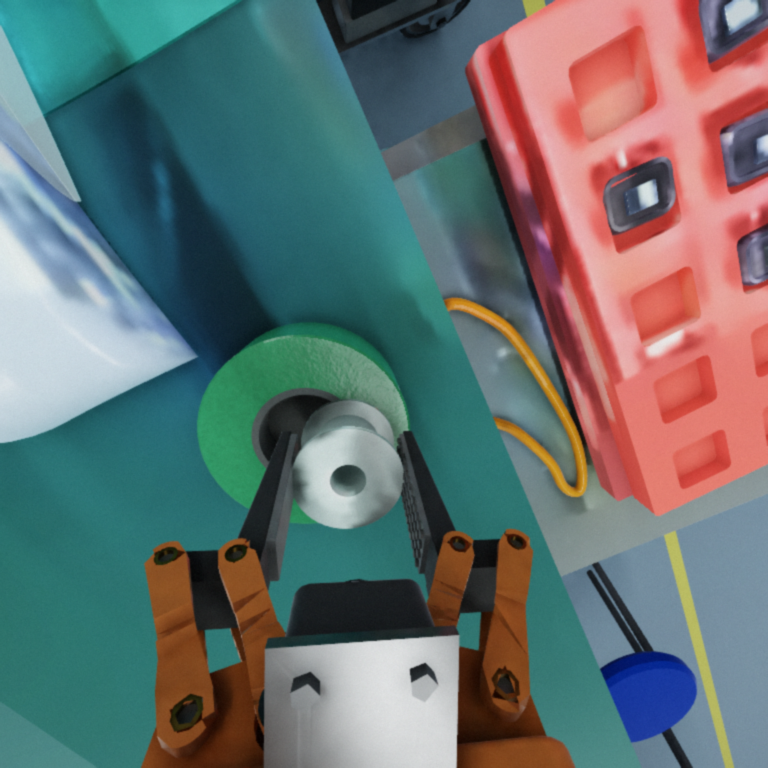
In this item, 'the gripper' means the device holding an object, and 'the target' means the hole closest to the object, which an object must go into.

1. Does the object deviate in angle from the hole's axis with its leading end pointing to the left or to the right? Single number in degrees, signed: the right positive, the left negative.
0
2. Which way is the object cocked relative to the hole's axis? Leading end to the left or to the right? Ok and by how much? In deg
0°
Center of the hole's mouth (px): (307, 438)
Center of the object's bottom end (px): (348, 441)
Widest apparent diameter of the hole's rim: 95 px
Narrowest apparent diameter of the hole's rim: 84 px
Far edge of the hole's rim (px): (303, 478)
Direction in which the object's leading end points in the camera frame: [-0.10, -0.28, 0.95]
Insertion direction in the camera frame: [-0.09, -0.32, 0.94]
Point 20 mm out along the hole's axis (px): (302, 457)
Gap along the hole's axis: 3.0 mm
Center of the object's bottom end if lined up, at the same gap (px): (306, 441)
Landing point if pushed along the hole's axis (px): (348, 439)
